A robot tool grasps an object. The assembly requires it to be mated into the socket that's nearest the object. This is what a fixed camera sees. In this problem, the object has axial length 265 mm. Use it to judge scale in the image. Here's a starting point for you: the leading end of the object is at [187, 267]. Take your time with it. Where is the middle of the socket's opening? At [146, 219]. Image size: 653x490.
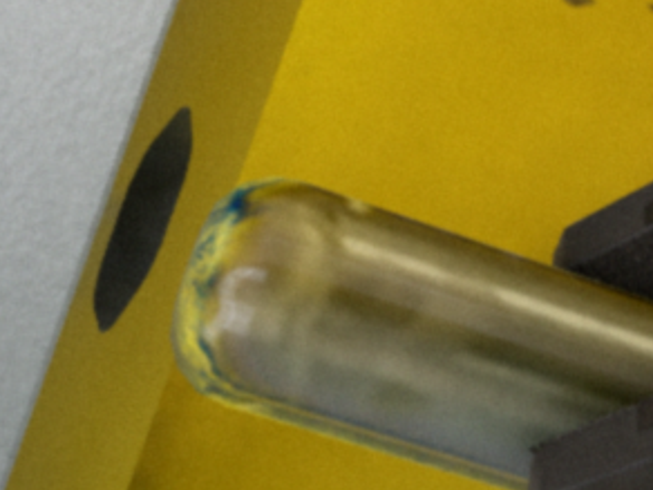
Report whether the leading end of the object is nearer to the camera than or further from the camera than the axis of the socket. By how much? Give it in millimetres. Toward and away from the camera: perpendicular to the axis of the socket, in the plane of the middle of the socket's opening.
nearer, 5.5 mm
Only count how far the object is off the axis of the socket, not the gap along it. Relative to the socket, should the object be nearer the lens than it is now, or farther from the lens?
Farther
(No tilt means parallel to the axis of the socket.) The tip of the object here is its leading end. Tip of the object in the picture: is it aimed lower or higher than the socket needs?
lower
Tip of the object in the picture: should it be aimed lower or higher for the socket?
higher
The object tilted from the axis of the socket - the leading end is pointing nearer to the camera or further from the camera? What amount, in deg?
nearer, 9.0°
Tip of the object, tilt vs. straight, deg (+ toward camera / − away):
9.0°
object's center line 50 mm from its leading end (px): [576, 392]
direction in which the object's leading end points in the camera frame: [-0.93, -0.32, -0.17]
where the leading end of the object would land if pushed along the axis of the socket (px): [125, 244]
